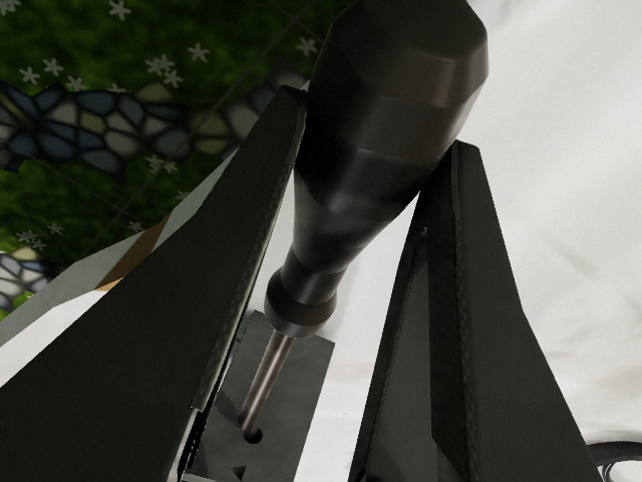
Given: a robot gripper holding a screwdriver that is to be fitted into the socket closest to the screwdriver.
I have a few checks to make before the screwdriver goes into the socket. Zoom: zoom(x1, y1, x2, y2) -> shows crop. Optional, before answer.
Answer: zoom(180, 350, 290, 460)
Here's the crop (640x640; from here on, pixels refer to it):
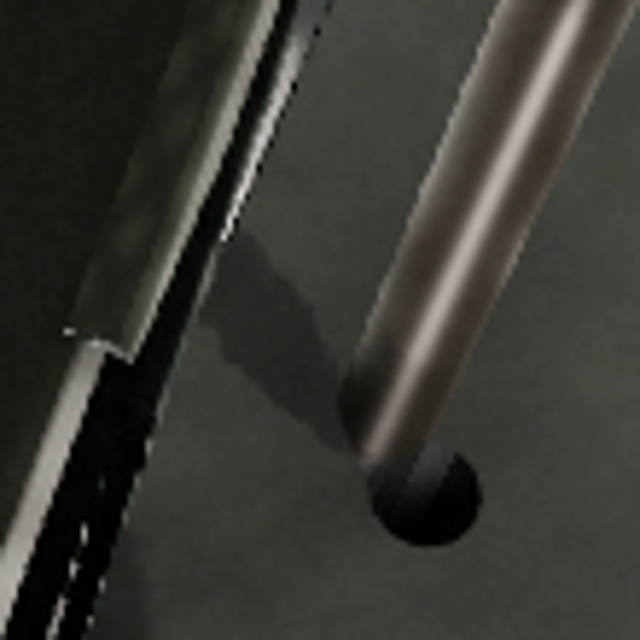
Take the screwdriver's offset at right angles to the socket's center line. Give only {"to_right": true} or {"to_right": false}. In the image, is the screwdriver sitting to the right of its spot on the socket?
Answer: {"to_right": false}
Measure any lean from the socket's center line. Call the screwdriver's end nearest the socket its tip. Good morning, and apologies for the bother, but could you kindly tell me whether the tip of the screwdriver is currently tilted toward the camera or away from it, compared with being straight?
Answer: Away
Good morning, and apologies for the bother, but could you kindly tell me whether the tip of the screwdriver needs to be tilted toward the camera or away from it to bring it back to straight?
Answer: Toward
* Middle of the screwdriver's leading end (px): [370, 448]
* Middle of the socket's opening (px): [424, 492]
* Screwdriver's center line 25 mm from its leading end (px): [444, 279]
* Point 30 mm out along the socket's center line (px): [557, 226]
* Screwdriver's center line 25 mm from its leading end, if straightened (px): [475, 225]
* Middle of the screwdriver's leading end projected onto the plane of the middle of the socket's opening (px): [362, 466]
